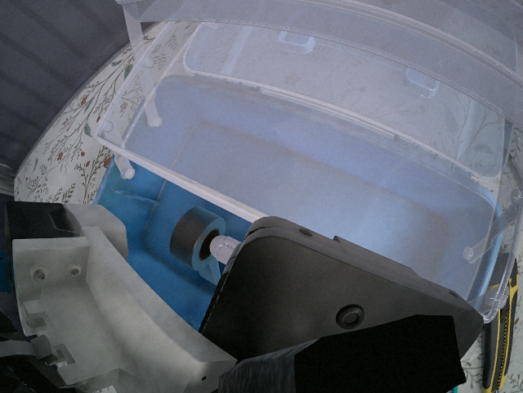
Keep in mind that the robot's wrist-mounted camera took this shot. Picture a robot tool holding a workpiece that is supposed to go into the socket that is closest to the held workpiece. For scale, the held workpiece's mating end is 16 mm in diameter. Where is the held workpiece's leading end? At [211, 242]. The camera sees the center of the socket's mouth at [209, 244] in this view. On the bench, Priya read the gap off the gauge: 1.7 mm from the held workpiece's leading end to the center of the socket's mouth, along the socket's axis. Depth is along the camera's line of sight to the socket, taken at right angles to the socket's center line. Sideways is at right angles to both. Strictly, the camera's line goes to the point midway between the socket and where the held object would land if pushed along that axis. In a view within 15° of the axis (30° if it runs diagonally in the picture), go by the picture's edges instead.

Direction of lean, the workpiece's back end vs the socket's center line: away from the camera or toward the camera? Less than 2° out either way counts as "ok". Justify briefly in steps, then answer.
If it were straight, the workpiece would be seen about 68° from end-on
It's seen about 78° from end-on
Its back end leans 78 - 68 = 10° away from the camera, so its leading end points toward the camera
Answer: Away

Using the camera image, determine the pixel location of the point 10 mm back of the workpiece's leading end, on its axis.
[225, 249]

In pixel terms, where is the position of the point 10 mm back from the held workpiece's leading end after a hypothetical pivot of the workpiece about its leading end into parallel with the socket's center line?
[225, 249]

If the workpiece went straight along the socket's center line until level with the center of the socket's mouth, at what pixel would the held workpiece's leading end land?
[209, 240]
